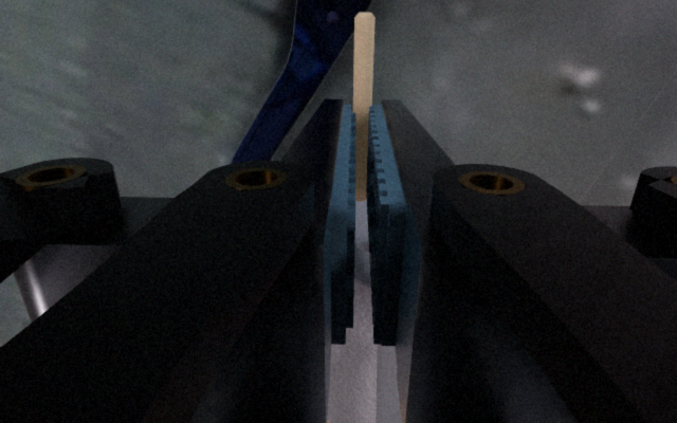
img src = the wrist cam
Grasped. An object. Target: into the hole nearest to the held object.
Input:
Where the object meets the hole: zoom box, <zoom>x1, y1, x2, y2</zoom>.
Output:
<zoom>250, 90, 500, 340</zoom>
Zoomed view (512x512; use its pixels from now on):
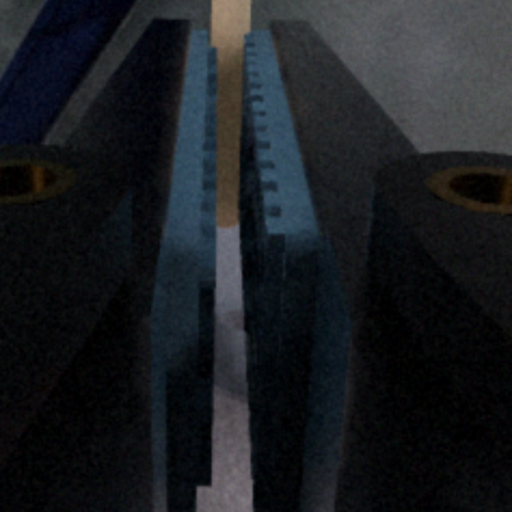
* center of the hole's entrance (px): (245, 319)
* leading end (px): (225, 223)
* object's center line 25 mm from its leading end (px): (230, 27)
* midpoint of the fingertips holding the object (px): (228, 123)
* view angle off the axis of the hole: 64 degrees
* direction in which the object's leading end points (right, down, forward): [0.00, 0.90, 0.44]
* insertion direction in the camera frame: [0.02, 0.93, 0.36]
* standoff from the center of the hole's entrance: 13.6 mm
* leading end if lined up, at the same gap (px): (246, 223)
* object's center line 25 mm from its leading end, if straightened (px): (225, 24)
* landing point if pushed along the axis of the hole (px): (225, 319)
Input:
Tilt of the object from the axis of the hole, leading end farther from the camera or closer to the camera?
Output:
farther
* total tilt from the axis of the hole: 5 degrees
